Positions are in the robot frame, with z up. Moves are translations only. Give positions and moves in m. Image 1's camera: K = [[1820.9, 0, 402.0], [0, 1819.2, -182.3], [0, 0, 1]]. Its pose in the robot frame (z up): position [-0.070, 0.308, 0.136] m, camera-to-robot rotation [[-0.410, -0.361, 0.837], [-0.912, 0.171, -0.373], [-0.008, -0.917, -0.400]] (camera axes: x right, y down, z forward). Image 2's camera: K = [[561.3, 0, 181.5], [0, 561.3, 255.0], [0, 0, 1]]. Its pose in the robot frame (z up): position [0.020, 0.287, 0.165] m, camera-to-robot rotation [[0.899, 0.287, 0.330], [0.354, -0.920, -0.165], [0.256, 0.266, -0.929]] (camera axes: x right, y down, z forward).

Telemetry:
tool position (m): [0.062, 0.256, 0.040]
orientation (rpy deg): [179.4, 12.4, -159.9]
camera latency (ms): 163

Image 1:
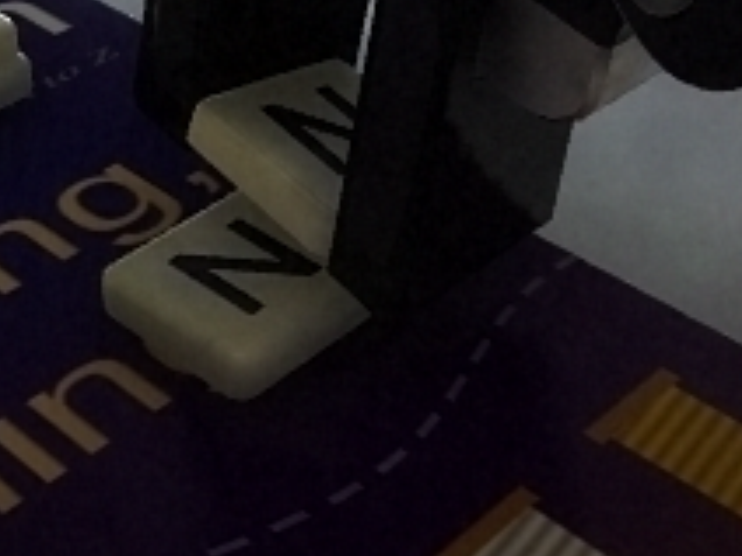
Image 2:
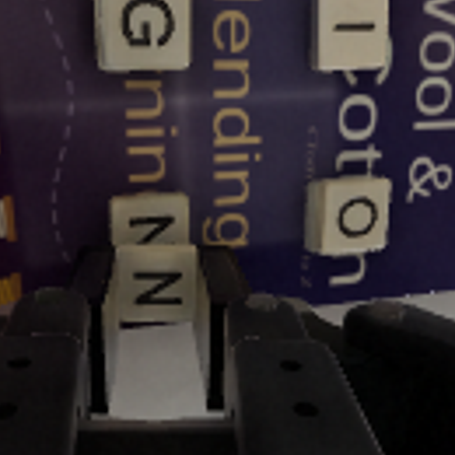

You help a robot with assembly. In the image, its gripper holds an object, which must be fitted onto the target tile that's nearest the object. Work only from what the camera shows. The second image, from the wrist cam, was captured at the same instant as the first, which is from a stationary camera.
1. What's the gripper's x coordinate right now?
0.062
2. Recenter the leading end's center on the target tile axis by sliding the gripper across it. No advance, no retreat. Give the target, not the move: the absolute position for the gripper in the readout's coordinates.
[0.058, 0.265, 0.040]
